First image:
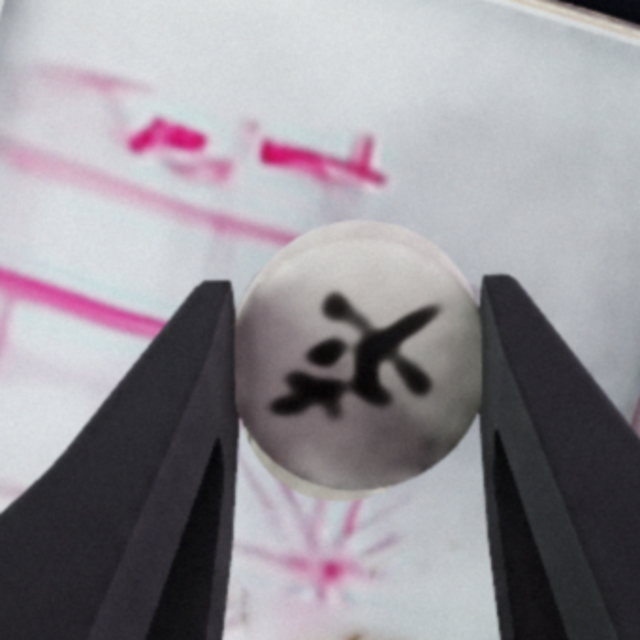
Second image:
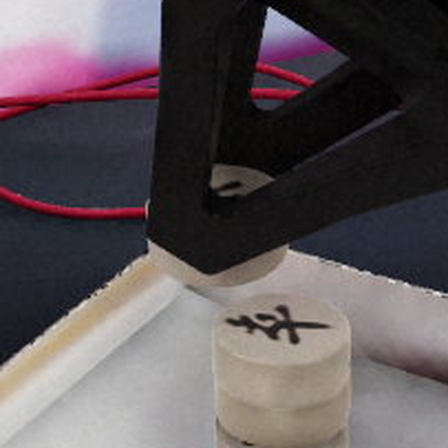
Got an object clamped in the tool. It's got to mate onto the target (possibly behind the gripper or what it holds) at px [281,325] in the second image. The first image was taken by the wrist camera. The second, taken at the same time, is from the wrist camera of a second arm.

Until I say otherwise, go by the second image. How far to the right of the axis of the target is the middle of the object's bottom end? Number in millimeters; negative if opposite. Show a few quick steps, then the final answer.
Leading end at (218, 247), target at (281, 325)
Gap along the axis ≈ 15.2 mm
Pushed straight on, it lands at (218, 316)
Its miss has a component of 63.9 px to the left
Scale that way ≈ 5.22 px/mm
Offset = 63.9 / 5.22 = 12.2 mm
So: -12.2

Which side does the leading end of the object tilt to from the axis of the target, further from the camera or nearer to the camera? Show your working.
If it were straight, the object would be seen about 61° from end-on
It's seen about 54° from end-on
Its tail end leans 61 - 54 = 7° nearer to the camera, so its leading end points further from the camera
So: further

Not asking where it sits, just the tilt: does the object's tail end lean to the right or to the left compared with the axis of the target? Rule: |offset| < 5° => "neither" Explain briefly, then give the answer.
Leading end at (218, 247)
10 mm back along its center line: (217, 203)
If it were straight, that would be at (219, 200)
The difference has a component of 1.7 px to the left
At about 5.42 px/mm, that's 1.7 / 5.42 = 0.3 mm
Its tail end leans asin(0.3 / 10) = 2° that way, so its leading end points to the right
So: neither

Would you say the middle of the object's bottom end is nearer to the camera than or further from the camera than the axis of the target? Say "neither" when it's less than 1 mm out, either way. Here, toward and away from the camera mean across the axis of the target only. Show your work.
The second image: leading end at (218, 247), target at (281, 325)
The first image: leading end at (360, 337), target at (348, 401)
Let g be the gap along the axis, d the offset away from the second image's camera, and s the offset to the right in the second image
s ≈ -12.2 mm
In the second image it looks 14.2 mm out along the axis: 0.85 g + 0.53 d + 0.01 s = 14.2
In the first image it looks 3.2 mm across the axis (right is positive): 1.0 d - 0.04 s = 3.2
Solving: g = 15.2 mm, d = 2.7 mm
So: further
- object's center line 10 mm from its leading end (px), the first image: (359, 365)
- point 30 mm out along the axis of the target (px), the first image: (378, 506)
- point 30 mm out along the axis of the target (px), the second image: (286, 185)
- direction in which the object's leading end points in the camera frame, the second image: [0.04, 0.77, 0.63]
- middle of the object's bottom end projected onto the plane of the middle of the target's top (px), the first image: (347, 302)
